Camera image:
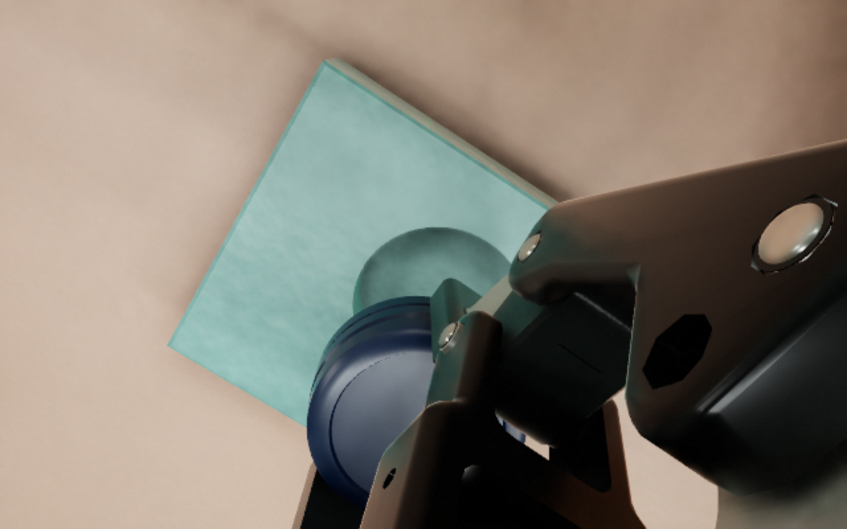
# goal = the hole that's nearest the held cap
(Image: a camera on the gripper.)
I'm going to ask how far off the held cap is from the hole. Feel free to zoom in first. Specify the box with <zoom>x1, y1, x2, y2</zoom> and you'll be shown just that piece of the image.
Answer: <zoom>250, 140, 600, 490</zoom>
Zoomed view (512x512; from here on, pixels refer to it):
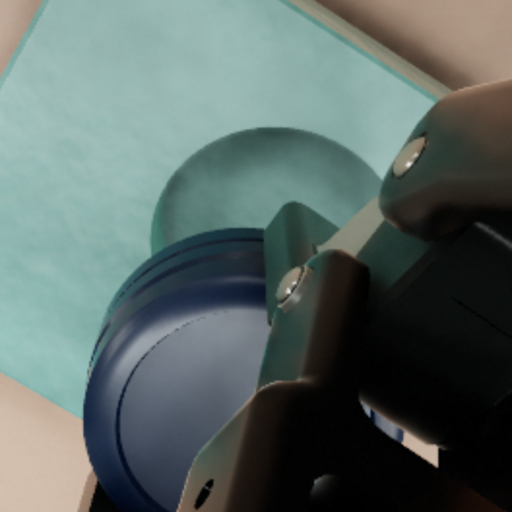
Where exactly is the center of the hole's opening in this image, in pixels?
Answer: (276, 249)
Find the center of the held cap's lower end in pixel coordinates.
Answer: (241, 361)
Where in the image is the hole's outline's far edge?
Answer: (254, 359)
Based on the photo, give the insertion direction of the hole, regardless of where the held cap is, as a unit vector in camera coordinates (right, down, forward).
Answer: [0.09, -0.32, 0.94]
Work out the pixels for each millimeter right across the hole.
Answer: 5.5
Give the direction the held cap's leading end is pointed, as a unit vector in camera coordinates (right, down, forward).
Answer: [-0.05, -0.29, 0.96]
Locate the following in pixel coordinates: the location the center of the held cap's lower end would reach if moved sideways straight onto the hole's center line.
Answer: (262, 324)
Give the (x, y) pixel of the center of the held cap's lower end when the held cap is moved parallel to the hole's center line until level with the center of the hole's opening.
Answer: (257, 281)
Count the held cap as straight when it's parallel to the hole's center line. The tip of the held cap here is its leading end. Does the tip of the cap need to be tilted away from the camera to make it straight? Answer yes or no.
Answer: no
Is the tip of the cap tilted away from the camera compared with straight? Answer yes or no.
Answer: yes
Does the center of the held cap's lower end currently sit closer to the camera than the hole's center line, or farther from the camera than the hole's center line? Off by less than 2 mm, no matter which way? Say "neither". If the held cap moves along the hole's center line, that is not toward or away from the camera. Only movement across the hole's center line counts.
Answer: farther
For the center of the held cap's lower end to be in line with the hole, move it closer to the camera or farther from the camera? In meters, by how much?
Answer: closer, 0.007 m
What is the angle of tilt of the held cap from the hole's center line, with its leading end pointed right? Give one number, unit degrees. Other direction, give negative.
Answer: -7.4
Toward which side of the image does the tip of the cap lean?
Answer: Left
